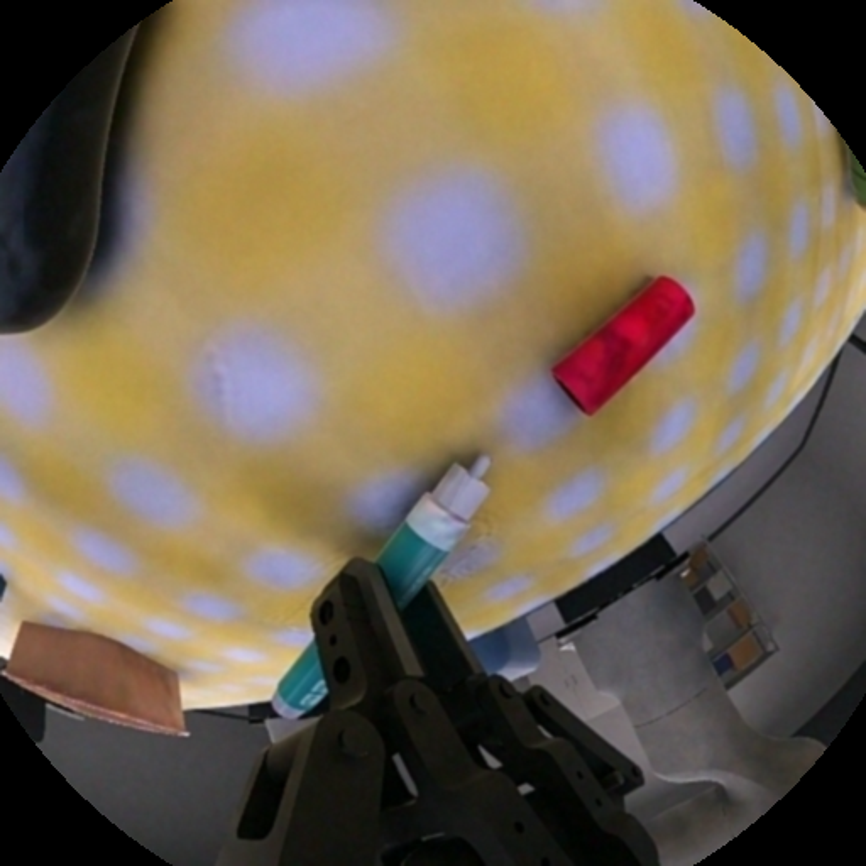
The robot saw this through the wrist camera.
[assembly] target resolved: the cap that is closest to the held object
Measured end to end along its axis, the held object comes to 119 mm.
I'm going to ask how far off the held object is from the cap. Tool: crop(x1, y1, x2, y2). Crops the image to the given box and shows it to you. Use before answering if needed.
crop(310, 270, 640, 600)
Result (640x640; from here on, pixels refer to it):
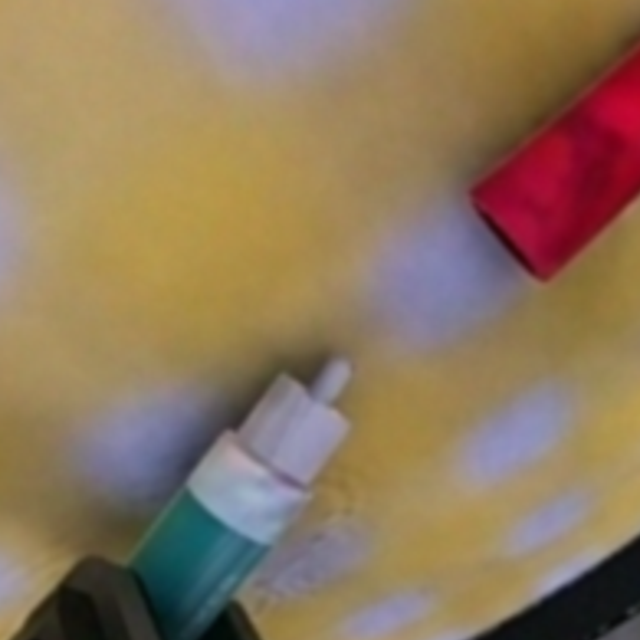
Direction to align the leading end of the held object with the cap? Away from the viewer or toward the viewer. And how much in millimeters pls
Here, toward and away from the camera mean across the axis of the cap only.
Can't tell exactly from this view: probably between 9 mm toward and 13 mm away. I'd look again from closer, or from another side.
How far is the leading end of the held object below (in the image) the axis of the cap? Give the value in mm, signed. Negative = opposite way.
-2
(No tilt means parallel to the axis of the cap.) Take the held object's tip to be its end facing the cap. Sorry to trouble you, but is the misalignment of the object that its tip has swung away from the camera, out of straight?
Yes
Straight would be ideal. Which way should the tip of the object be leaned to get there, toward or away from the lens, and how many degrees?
Toward the lens, 13.3°
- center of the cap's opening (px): [505, 238]
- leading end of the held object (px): [348, 357]
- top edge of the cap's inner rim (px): [471, 200]
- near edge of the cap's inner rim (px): [508, 236]
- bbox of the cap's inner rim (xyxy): [471, 199, 537, 277]
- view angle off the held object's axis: 88.3 degrees
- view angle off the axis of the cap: 85.1 degrees
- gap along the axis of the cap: 27 mm
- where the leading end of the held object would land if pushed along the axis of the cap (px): [496, 228]
